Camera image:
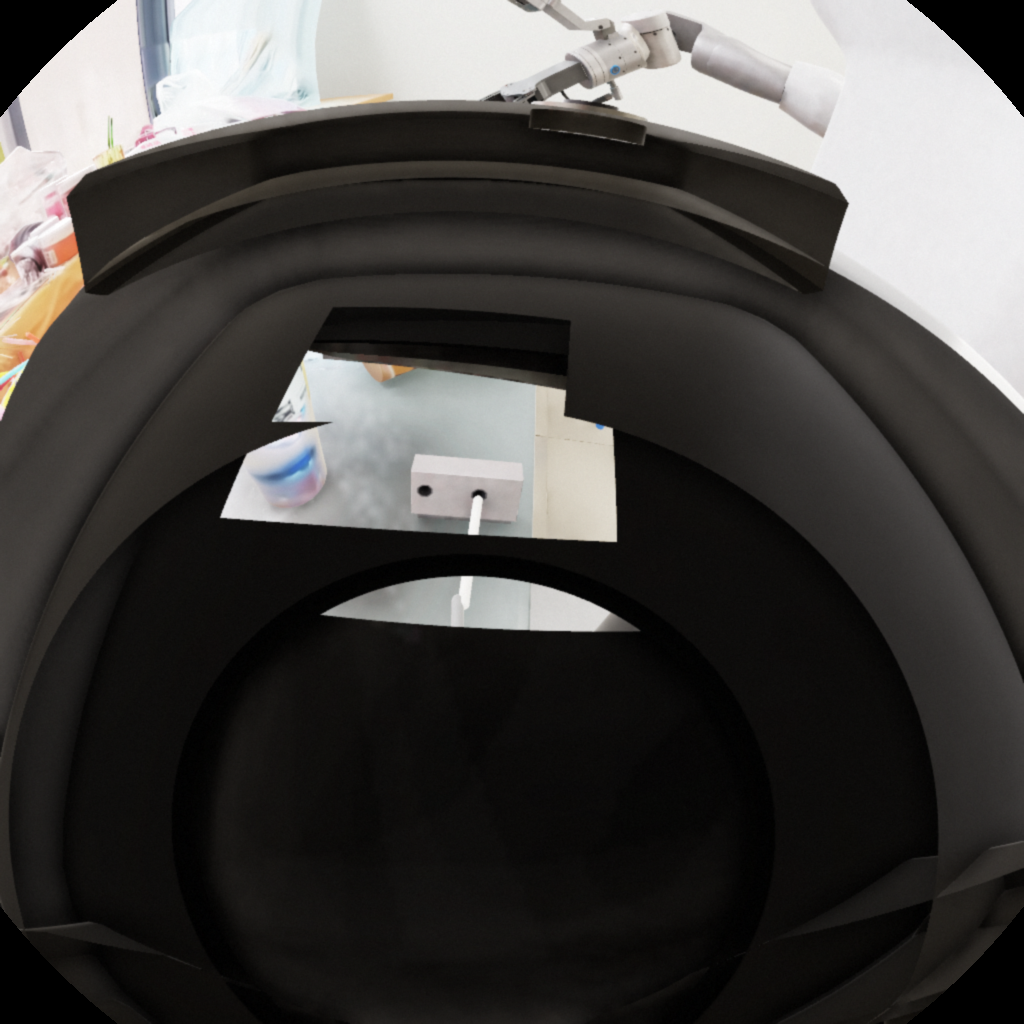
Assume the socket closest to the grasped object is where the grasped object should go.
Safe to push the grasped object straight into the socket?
Yes. It's lined up and straight, so slide it straight in.

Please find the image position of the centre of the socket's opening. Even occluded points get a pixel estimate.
[479, 495]

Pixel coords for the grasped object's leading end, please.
[478, 497]

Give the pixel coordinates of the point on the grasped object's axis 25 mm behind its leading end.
[477, 522]

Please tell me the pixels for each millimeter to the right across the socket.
1.5

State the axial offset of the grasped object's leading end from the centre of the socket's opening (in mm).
2

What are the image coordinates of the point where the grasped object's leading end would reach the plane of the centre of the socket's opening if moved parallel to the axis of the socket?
[478, 495]
